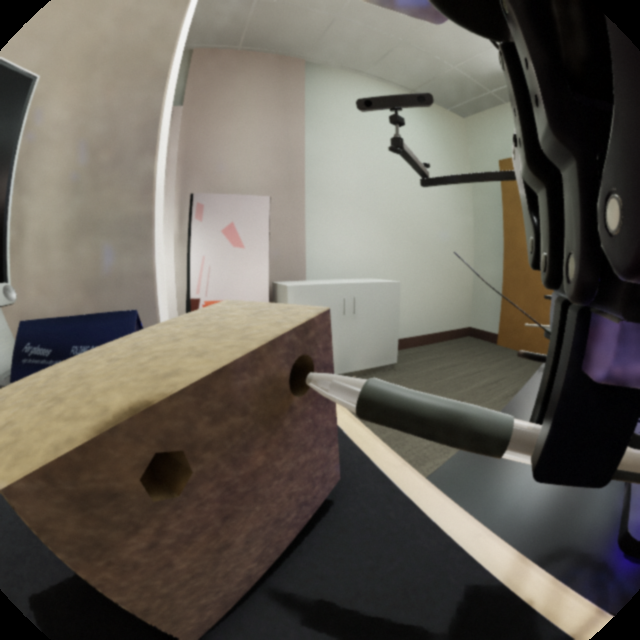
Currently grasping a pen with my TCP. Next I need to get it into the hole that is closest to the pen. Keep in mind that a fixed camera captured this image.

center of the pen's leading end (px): [309, 378]
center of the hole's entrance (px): [302, 375]
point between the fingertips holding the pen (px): [564, 457]
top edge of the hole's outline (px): [307, 354]
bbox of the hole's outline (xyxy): [289, 354, 314, 397]
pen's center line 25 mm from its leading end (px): [392, 406]
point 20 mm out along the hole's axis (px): [367, 390]
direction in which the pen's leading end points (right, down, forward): [-0.85, -0.20, 0.48]
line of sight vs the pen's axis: 63°
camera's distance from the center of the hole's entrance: 8.4 cm
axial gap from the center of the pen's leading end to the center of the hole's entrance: 2 mm
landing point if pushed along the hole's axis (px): [302, 376]
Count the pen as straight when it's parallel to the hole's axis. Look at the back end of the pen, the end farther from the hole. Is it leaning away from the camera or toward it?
Away
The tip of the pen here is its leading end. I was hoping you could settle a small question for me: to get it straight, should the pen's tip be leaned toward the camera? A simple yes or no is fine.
No
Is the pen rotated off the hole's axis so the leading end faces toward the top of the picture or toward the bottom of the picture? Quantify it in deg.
up, 6°
